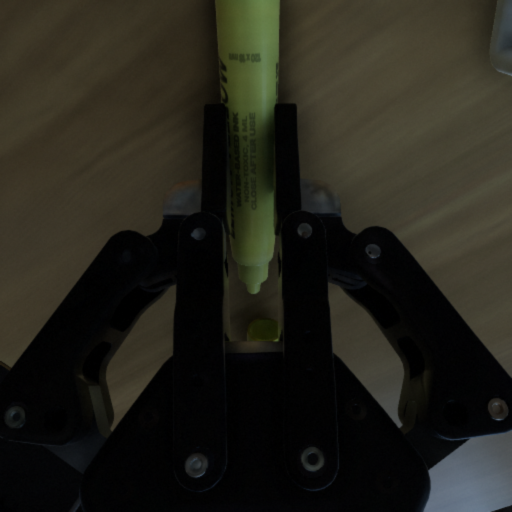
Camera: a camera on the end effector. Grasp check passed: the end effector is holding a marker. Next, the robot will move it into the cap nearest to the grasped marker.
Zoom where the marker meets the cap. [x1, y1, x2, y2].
[190, 240, 330, 380]
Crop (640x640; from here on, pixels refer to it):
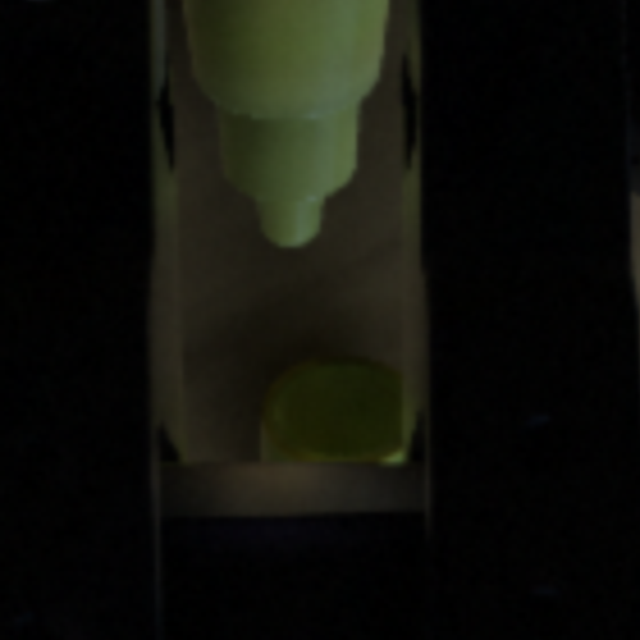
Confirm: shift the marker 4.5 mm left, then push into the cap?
No. That move goes the wrong way. Shift the marker 4.5 mm right. Then slide it straight in.
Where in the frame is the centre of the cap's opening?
(342, 408)
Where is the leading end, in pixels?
(290, 245)
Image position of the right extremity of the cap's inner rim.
(409, 407)
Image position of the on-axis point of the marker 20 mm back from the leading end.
(286, 60)
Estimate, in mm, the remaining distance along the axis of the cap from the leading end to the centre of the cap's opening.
20.4 mm
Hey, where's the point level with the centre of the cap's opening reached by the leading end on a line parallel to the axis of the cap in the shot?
(296, 411)
